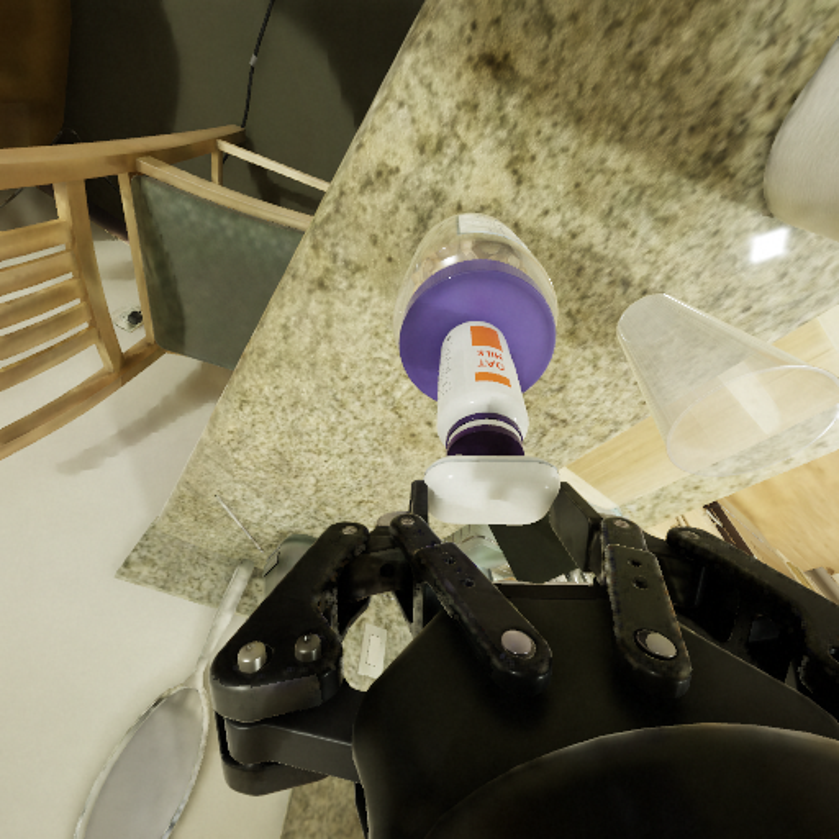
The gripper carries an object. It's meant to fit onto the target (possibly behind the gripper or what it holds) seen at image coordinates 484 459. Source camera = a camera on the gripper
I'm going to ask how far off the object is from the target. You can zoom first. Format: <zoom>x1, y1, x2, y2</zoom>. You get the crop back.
<zoom>410, 370, 580, 540</zoom>
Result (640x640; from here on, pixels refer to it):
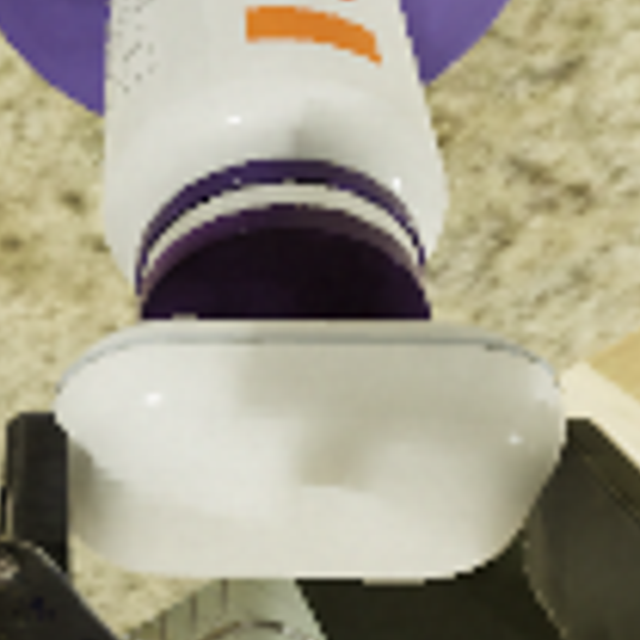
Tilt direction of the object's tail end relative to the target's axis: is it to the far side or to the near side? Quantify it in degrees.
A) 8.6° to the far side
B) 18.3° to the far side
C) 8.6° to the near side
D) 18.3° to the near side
A
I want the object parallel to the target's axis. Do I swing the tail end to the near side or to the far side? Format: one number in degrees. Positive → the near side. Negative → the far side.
8.6
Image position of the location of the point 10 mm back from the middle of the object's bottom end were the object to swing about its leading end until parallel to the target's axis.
(296, 454)
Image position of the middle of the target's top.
(282, 335)
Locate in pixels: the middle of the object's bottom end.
(289, 391)
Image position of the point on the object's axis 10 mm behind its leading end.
(297, 461)
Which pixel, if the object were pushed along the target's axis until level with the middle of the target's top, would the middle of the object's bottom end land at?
(283, 335)
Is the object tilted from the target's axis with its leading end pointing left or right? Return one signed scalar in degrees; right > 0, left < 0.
-0.1
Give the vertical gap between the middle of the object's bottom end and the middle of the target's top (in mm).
9.6
